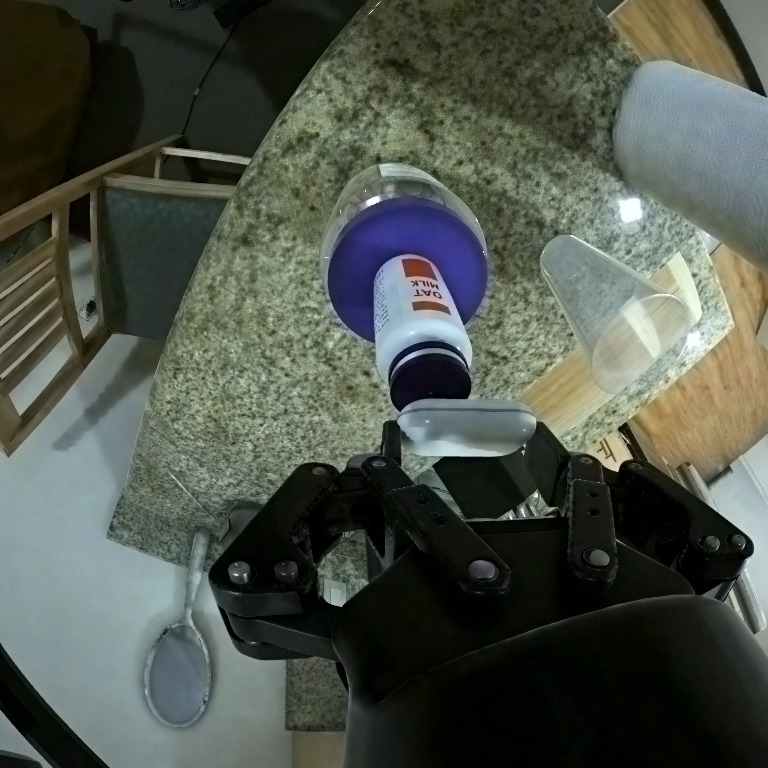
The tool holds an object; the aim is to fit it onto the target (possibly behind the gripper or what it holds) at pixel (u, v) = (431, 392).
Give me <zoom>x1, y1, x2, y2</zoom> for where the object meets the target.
<zoom>360, 310, 580, 530</zoom>
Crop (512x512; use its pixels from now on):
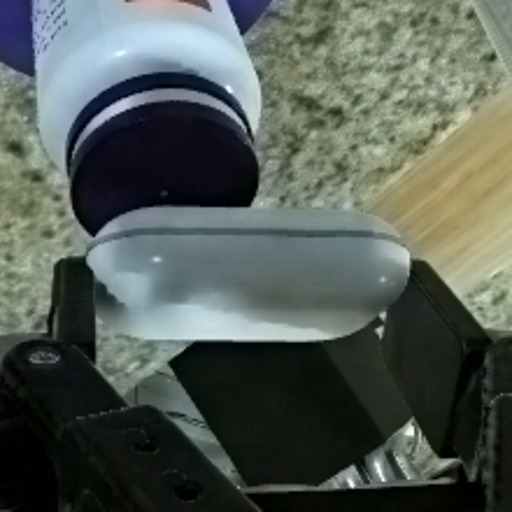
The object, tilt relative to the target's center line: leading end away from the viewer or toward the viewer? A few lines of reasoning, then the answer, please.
If it were straight, the object would be seen about 48° from end-on
It's seen about 72° from end-on
Its tail end leans 72 - 48 = 24° away from the viewer, so its leading end points toward the viewer
So: Toward
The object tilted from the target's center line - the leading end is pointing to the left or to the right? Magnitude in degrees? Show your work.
Leading end at (242,232)
10 mm back along its center line: (243,283)
If it were straight, that would be at (253,271)
The difference has a component of 11.6 px to the left
At about 5.36 px/mm, that's 11.6 / 5.36 = 2.2 mm
Its tail end leans asin(2.2 / 10) = 13° that way, so its leading end points to the right
So: Right, 13°
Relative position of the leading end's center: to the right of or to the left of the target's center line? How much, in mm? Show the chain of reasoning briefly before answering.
Leading end at (242,232), target at (166,191)
Gap along the axis ≈ 13.4 mm
Pushed straight on, it lands at (229,185)
Its miss has a component of 62.5 px to the right
Scale that way ≈ 4.97 px/mm
Offset = 62.5 / 4.97 = 12.6 mm
So: Right, 12.6 mm
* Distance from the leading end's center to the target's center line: 12.9 mm
